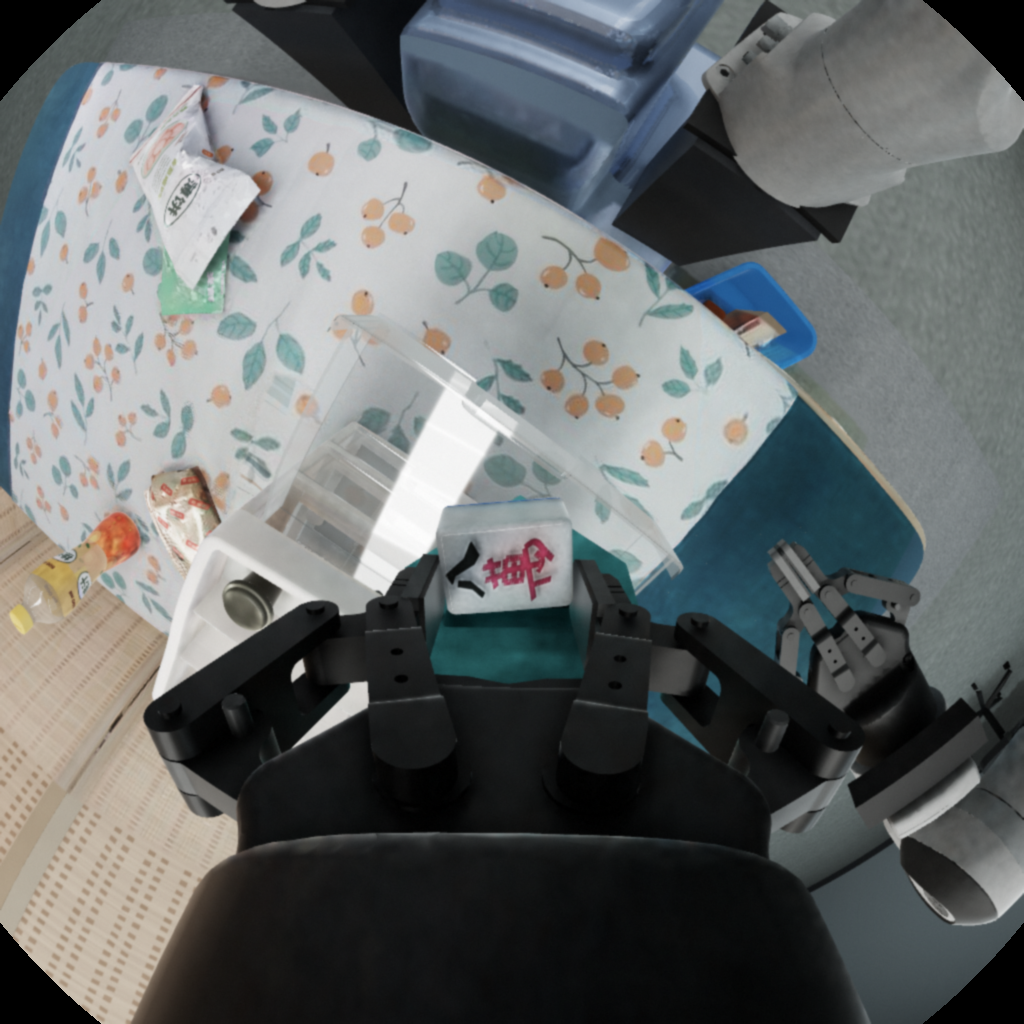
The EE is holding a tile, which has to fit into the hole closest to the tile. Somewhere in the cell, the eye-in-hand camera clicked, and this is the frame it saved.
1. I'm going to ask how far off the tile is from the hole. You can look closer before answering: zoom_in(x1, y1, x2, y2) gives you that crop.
zoom_in(350, 400, 640, 690)
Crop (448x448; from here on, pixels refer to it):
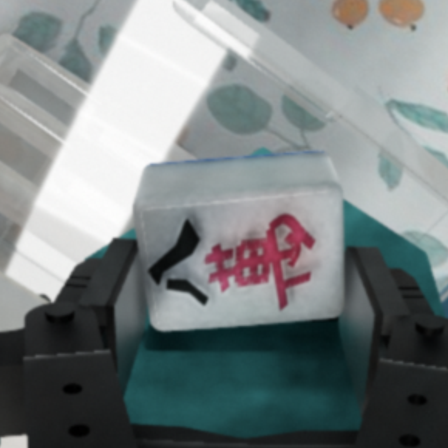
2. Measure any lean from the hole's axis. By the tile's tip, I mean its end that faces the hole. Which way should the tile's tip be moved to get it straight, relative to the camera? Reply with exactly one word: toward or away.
away
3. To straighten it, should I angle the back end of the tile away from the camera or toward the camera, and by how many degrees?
Toward the camera, 4 degrees
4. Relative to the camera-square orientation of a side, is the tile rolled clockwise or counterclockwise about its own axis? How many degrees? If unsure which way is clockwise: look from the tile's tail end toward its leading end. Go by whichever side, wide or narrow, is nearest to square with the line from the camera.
Clockwise, 1°
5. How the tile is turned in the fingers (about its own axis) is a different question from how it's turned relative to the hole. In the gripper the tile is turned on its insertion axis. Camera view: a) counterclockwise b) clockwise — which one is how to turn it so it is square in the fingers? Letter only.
b
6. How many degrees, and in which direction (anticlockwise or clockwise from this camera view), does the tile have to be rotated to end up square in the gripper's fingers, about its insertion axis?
2°, clockwise
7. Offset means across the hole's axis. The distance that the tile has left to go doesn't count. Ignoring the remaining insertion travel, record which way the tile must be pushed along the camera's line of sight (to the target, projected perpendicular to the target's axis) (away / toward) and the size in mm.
Away, 4.8 mm
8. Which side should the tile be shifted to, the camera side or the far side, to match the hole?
The far side, 4.8 mm.
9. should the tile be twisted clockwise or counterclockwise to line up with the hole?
clockwise
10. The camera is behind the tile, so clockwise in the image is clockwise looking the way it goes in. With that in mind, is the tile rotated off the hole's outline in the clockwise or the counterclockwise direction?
It's rotated off in the counterclockwise direction.
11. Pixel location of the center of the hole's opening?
(247, 317)
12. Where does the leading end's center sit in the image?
(246, 303)
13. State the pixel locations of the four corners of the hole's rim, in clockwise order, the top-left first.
(159, 287), (342, 284), (348, 349), (141, 350)
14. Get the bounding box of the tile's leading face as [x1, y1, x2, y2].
[152, 272, 344, 335]
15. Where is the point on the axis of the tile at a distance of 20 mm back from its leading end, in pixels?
(240, 227)
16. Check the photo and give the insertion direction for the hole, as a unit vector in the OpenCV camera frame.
[0.05, 0.90, 0.43]
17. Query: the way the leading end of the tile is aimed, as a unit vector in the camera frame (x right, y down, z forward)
[0.07, 0.92, 0.37]
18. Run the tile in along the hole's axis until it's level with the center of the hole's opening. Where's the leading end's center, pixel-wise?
(248, 329)
